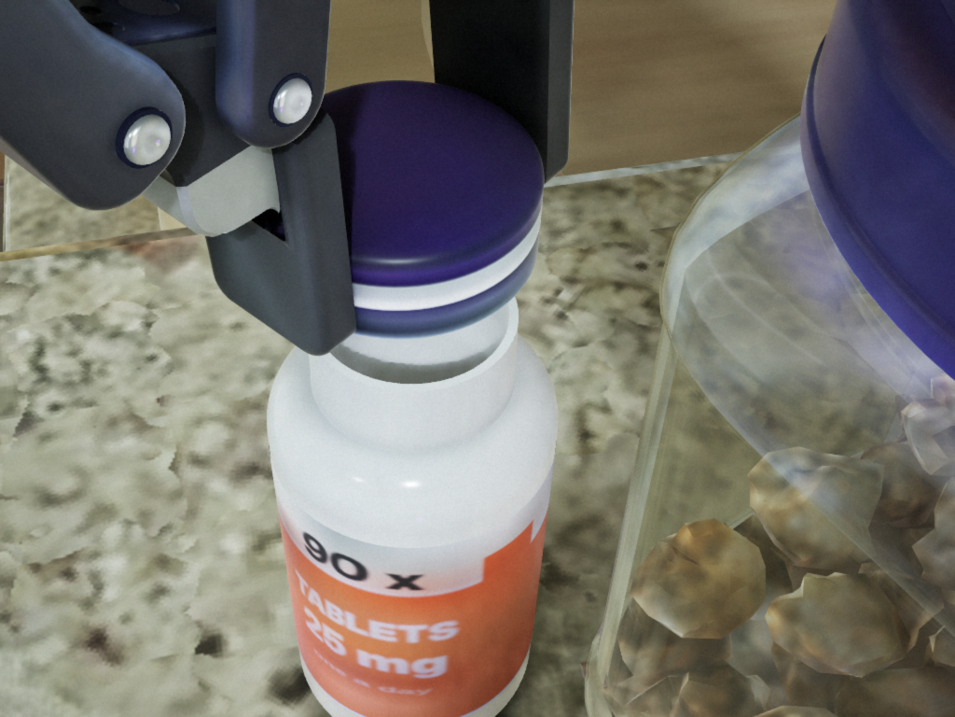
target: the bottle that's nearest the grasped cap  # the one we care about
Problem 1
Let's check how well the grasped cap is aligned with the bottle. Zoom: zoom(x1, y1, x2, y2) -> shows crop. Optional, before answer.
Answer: zoom(200, 50, 670, 520)
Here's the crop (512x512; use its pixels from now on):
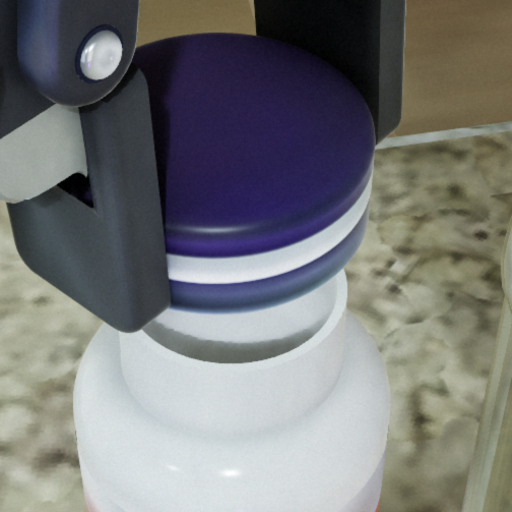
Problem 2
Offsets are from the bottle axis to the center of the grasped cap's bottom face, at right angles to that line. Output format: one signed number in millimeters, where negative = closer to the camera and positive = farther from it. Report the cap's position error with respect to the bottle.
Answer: -4.7
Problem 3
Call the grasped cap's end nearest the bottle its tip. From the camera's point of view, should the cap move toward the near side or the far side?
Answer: Toward the far side.
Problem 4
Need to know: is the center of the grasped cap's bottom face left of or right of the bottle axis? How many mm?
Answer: 1.6 mm left
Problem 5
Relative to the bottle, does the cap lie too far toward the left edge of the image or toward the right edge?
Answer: It lies too far toward the left edge.
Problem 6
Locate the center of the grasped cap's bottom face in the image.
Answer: [219, 208]
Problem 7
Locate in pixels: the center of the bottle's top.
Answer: [231, 284]
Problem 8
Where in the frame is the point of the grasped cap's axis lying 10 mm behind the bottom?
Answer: [217, 150]
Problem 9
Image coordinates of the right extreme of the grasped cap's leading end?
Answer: [368, 205]
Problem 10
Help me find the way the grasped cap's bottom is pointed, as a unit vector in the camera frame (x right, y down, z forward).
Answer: [-0.02, 0.67, 0.74]
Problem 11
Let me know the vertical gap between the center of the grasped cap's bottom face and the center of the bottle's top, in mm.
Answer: 19.0
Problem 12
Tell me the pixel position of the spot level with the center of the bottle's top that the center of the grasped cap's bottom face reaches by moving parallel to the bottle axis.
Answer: [221, 308]
